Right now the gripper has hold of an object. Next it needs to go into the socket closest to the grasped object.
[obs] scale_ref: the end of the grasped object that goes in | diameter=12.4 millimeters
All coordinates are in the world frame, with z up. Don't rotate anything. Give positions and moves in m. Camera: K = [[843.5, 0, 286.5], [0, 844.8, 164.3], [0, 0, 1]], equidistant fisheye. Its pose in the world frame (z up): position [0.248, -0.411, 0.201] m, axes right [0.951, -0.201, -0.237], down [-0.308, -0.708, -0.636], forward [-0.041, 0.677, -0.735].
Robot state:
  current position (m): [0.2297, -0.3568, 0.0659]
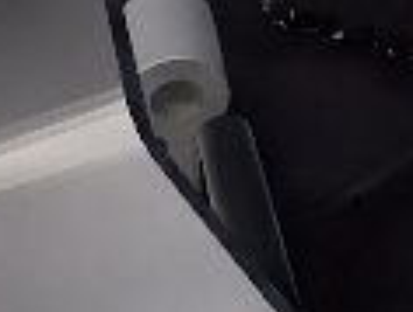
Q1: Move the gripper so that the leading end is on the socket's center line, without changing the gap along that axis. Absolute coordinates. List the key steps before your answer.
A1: Now at [0.2297, -0.3568, 0.0659]
Move by [-0.0089, 0.0000, 0.0025]
x: 0.2297 - 0.0089 = 0.2208
y: -0.3568 + 0.0000 = -0.3568
z: 0.0659 + 0.0025 = 0.0684
Answer: [0.2208, -0.3568, 0.0684]
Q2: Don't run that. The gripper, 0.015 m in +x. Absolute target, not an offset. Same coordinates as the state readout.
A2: [0.2447, -0.3568, 0.0659]
